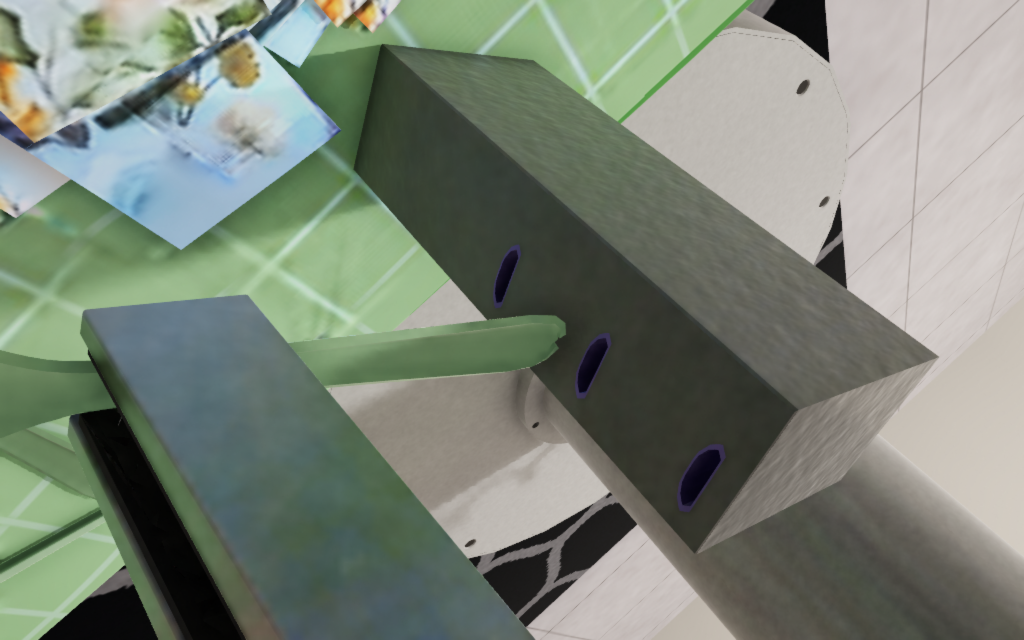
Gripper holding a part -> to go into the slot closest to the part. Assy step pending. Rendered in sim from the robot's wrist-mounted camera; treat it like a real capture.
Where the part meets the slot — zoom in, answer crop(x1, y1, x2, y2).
crop(270, 120, 670, 520)
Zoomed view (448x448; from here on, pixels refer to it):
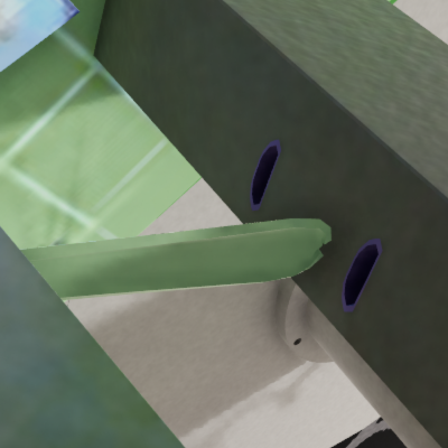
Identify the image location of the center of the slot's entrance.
[358, 273]
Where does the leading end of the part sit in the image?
[323, 244]
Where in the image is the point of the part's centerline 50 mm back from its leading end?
[97, 267]
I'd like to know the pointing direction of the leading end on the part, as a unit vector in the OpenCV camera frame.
[0.75, -0.06, 0.66]
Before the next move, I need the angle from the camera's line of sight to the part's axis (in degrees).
45 degrees
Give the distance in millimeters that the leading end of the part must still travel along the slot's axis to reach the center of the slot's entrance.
9.0 mm
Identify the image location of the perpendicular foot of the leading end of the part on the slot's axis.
[326, 281]
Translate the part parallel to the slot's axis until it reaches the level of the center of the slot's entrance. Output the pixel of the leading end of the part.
[356, 237]
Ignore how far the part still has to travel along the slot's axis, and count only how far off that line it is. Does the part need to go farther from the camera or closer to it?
Farther from the camera, by 1.5 mm.
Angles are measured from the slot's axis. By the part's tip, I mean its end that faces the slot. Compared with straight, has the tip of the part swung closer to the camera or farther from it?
farther
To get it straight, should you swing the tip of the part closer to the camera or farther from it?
closer
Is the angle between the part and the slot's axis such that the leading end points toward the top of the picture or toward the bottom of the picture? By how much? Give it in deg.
Down, 4 degrees
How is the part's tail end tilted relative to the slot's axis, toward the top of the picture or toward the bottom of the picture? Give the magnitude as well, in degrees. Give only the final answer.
Up, 4 degrees
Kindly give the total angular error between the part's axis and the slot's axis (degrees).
5 degrees
